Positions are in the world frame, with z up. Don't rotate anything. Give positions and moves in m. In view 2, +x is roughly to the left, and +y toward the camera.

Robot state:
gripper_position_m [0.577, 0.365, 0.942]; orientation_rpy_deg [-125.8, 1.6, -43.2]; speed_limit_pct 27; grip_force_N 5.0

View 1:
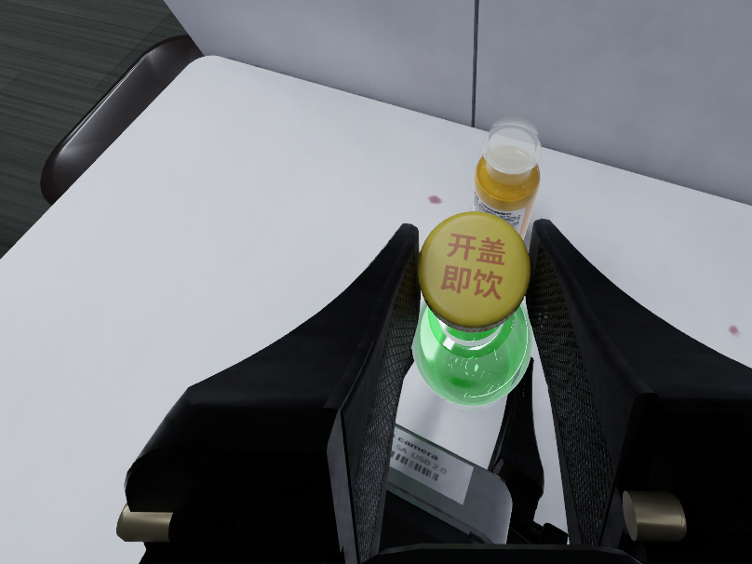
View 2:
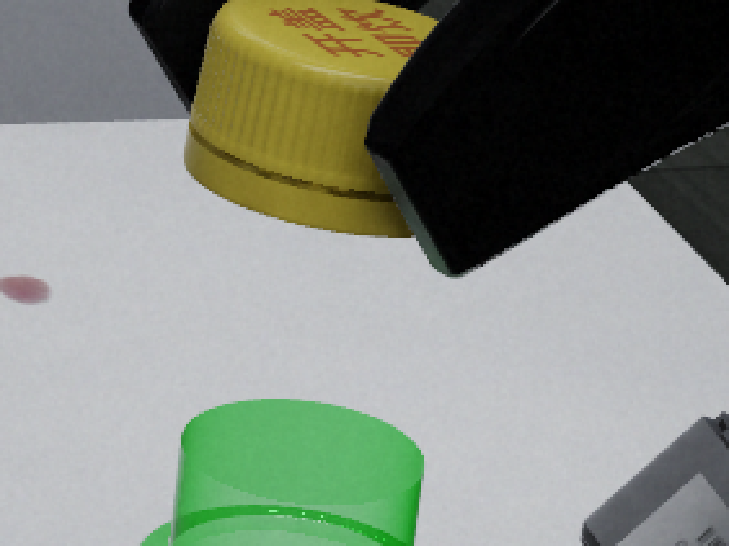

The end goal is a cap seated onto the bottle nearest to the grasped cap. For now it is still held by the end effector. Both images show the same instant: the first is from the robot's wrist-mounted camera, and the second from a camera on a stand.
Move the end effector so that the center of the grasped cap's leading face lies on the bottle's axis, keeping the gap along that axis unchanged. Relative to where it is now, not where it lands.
[-0.001, 0.000, 0.000]
